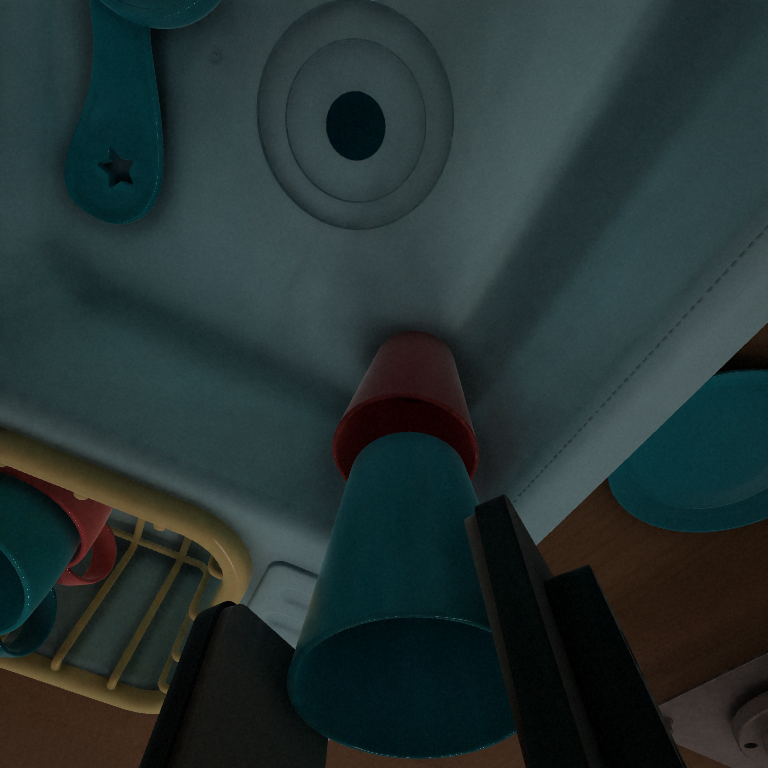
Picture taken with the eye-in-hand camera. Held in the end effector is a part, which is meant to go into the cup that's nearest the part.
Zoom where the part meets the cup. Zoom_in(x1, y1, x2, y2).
zoom_in(200, 328, 640, 768)
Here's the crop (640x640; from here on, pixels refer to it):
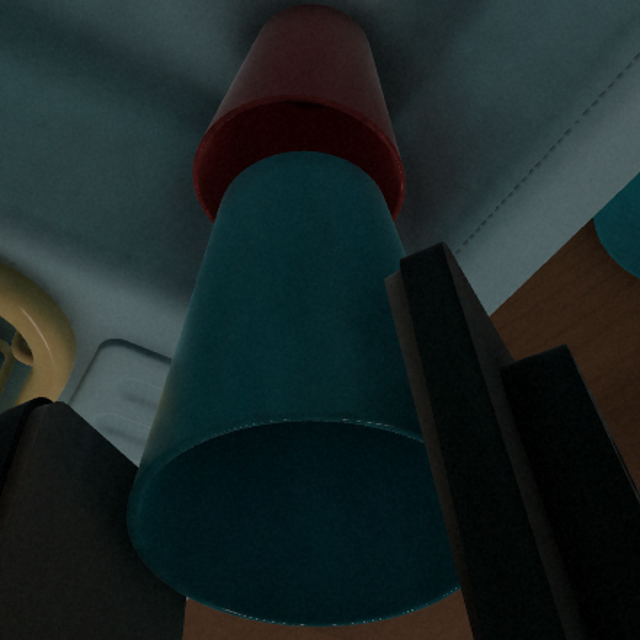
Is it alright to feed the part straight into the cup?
Not yet. Tilt the part's rear end 5 deg to the left and 3 deg away from the viewer, pivoting on its leading end. Then push it straight in.
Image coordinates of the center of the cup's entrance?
(297,186)
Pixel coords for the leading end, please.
(302,220)
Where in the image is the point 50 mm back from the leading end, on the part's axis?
(311,504)
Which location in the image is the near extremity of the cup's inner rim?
(305,102)
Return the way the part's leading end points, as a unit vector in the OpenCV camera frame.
[0.03, -0.47, 0.88]
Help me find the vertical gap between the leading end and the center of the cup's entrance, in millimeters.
9.2 mm
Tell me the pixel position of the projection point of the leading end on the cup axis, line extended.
(293,219)
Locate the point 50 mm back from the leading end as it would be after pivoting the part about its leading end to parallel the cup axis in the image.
(274,513)
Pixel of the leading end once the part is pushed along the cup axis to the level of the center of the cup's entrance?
(305,188)
